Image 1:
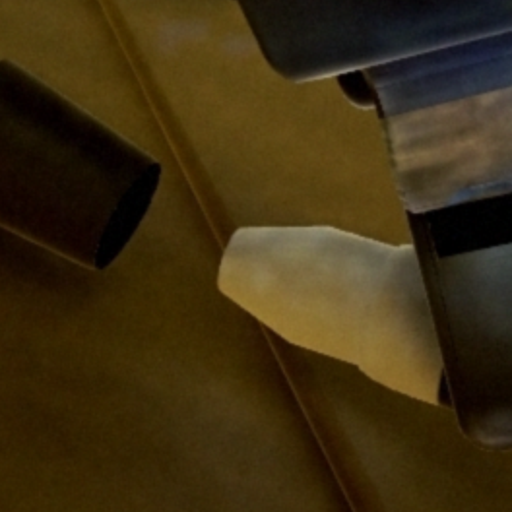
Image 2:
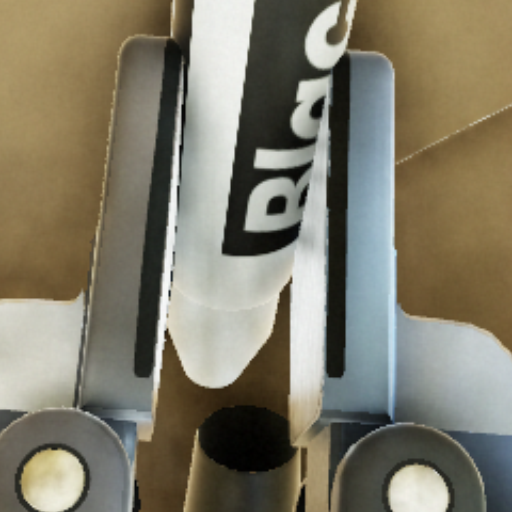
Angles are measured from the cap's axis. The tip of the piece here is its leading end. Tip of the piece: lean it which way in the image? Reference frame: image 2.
Right
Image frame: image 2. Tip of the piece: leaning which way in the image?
Left
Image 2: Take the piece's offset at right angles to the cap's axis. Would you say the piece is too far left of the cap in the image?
Yes
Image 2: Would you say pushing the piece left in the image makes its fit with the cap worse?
Yes
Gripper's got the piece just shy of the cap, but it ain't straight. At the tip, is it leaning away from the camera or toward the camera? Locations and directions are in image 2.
Away
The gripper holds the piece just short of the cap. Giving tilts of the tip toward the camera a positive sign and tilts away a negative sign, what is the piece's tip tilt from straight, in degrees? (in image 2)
-13°
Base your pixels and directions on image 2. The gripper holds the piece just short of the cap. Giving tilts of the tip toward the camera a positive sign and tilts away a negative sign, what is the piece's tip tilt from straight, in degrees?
-13°
